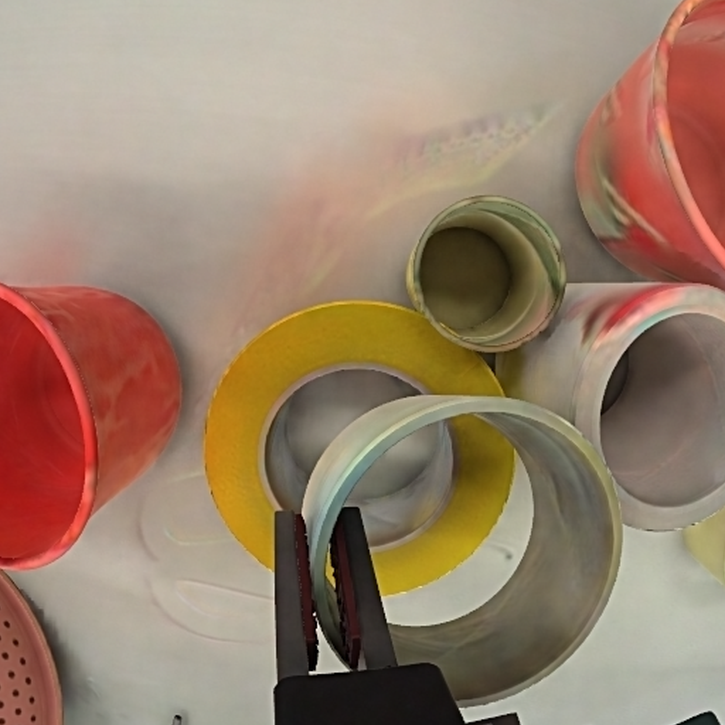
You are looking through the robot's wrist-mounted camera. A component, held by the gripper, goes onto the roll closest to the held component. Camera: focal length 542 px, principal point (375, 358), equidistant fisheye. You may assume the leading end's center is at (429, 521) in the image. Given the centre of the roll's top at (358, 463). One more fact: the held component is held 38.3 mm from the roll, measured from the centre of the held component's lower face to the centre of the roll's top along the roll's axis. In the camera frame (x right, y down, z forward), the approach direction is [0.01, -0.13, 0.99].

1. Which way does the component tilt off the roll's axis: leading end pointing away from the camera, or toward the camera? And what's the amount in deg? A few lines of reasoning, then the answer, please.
Leading end at (429, 521)
50 mm back along its center line: (478, 562)
If it were straight, that would be at (444, 595)
The difference has a component of 26.7 px toward the camera
At about 3.08 px/mm, that's 26.7 / 3.08 = 8.7 mm
Its back end leans asin(8.7 / 50) = 10° that way, so its leading end points away from the camera
Answer: 10 degrees away

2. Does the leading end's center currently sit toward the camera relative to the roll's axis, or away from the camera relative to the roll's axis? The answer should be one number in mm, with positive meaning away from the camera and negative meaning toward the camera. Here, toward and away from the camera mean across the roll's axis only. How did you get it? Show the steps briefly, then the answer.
Leading end at (429, 521), roll at (358, 463)
Gap along the axis ≈ 38.3 mm
Pushed straight on, it lands at (421, 484)
Its miss has a component of 24.0 px away from the camera
Scale that way ≈ 2.23 px/mm
Offset = 24.0 / 2.23 = 10.8 mm
Answer: 10.8

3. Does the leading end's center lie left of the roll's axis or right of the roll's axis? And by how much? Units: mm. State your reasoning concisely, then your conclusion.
Leading end at (429, 521), roll at (358, 463)
Gap along the axis ≈ 38.3 mm
Pushed straight on, it lands at (421, 484)
Its miss has a component of 62.5 px right
Scale that way ≈ 2.38 px/mm
Offset = 62.5 / 2.38 = 26.3 mm
Answer: 26.3 mm right

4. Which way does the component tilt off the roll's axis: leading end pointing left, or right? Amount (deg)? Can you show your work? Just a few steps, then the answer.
Leading end at (429, 521)
50 mm back along its center line: (478, 562)
If it were straight, that would be at (444, 595)
The difference has a component of 34.8 px right
At about 3.66 px/mm, that's 34.8 / 3.66 = 9.5 mm
Its back end leans asin(9.5 / 50) = 11° that way, so its leading end points left
Answer: 11 degrees left

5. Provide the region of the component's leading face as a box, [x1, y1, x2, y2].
[301, 395, 542, 635]

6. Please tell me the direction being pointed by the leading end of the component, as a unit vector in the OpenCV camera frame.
[-0.17, 0.06, 0.98]

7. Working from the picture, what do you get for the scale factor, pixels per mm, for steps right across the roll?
2.4

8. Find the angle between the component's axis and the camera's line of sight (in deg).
21

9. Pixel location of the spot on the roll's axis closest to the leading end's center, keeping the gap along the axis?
(353, 497)
